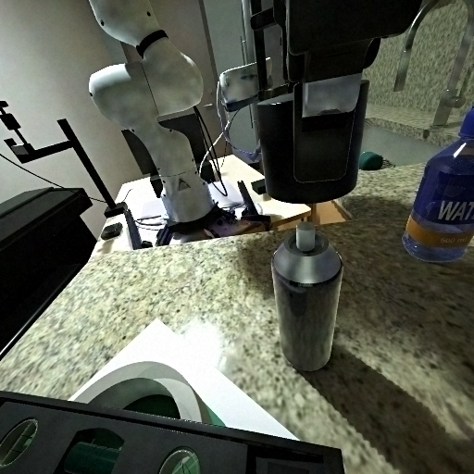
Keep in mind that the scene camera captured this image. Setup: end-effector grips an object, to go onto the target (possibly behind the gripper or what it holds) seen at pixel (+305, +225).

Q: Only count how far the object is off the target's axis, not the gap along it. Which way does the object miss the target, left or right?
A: right

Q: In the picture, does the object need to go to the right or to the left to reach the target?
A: It needs to go to the left.

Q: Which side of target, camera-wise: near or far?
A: Far.

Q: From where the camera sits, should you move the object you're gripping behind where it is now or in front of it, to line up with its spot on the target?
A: In front

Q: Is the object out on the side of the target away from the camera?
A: Yes
